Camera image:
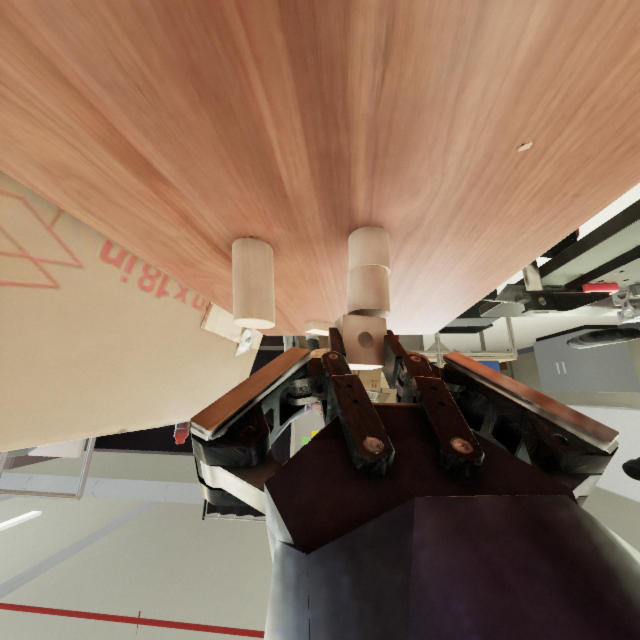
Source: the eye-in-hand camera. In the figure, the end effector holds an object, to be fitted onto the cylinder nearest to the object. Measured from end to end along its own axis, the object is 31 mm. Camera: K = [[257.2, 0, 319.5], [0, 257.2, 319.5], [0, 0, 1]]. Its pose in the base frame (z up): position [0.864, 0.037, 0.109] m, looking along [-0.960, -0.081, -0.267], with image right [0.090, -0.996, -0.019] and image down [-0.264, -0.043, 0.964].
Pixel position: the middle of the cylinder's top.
[368, 315]
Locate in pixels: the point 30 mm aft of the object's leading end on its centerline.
[357, 366]
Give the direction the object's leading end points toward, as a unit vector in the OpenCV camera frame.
[0.03, -0.96, 0.28]
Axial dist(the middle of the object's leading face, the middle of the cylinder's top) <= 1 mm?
no
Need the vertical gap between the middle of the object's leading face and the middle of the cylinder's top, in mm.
4.1 mm
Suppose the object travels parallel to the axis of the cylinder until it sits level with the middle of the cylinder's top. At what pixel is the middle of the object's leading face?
[356, 315]
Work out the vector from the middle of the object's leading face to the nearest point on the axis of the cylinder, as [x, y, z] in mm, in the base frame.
[2.3, -7.5, 0.0]
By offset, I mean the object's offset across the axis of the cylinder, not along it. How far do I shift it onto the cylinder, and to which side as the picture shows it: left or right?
7.8 mm to the right
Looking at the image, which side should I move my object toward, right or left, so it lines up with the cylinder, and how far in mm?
Right, 7.8 mm
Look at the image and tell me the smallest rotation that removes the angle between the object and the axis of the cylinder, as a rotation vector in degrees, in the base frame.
[1, -1, 0]
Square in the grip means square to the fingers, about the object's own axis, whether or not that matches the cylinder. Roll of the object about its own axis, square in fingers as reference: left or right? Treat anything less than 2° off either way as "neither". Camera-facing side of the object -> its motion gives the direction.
right
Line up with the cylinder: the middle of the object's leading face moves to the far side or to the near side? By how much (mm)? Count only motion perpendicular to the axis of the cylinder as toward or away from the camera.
Hard to tell from this view: somewhere between 2.0 mm to the near side and 8.0 mm to the far side. A closer look or another angle would help.
